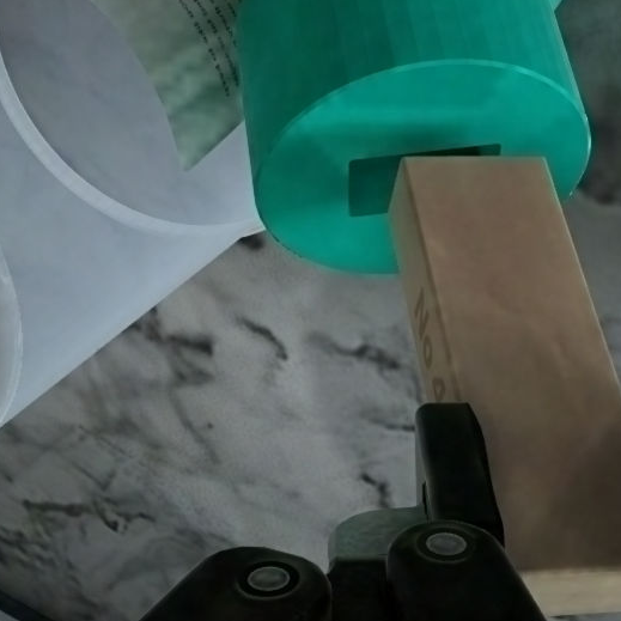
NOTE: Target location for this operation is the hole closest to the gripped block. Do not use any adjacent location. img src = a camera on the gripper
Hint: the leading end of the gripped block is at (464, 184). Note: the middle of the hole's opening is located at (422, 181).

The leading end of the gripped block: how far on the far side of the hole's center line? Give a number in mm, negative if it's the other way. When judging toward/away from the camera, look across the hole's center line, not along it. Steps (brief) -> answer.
Leading end at (464, 184), hole at (422, 181)
Gap along the axis ≈ 12.2 mm
Pushed straight in, it lands at (451, 129)
Its miss has a component of 43.8 px closer to the camera
Scale that way ≈ 3.39 px/mm
Offset = 43.8 / 3.39 = 12.9 mm
Answer: -12.9
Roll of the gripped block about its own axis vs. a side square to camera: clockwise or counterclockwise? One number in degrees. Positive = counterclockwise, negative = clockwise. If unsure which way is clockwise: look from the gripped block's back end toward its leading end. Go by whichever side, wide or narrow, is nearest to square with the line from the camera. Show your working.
Across its leading end, its midline runs from (393, 185) to (533, 183)
Square to the camera, that would run from (393, 204) to (535, 164)
So it's rolled about 23° clockwise
Answer: -23
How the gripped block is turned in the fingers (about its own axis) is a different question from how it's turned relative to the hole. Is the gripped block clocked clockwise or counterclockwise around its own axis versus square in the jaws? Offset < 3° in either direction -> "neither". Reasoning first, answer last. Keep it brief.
Across its leading end, its midline runs from (393, 185) to (533, 183)
Square in the fingers, that would run from (392, 191) to (535, 177)
So it's rolled about 7° clockwise
Answer: clockwise
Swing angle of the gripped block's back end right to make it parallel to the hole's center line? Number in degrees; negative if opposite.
-1
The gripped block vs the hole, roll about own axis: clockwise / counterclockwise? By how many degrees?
clockwise, 9°
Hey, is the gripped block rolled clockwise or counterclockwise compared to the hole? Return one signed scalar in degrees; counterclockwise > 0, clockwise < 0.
-9
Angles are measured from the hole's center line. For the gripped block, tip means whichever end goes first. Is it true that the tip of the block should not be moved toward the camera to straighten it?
No
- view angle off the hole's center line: 53°
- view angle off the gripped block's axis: 49°
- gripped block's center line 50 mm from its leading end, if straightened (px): (526, 448)
